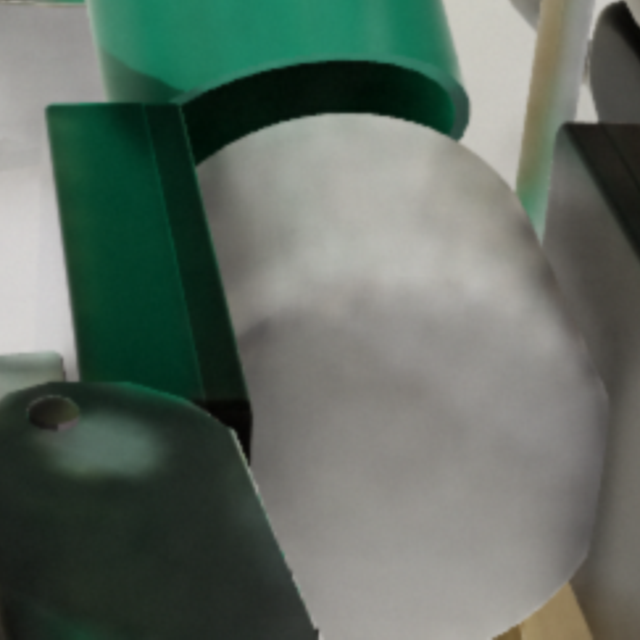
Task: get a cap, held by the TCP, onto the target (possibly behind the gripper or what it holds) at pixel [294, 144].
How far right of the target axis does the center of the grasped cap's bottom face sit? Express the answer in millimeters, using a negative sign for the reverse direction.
0.3
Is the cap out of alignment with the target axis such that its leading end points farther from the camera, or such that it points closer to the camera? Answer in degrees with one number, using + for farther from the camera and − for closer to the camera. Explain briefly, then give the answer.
If it were straight, the cap would be seen about 66° from end-on
It's seen about 31° from end-on
Its tail end leans 66 - 31 = 35° closer to the camera, so its leading end points farther from the camera
Answer: 35
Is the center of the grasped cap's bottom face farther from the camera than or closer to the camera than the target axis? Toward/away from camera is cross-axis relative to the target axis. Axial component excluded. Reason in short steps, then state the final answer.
Leading end at [332, 300], target at [294, 144]
Gap along the axis ≈ 9.1 mm
Pushed straight on, it lands at [301, 156]
Its miss has a component of 13.0 px farther from the camera
Scale that way ≈ 8.07 px/mm
Offset = 13.0 / 8.07 = 1.6 mm
Answer: Farther
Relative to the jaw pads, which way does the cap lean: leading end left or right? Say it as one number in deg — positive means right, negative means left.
-1
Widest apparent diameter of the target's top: 359 px
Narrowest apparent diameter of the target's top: 164 px
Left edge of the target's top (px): [118, 181]
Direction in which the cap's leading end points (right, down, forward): [-0.02, -0.38, 0.93]
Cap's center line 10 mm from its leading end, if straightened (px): [369, 468]
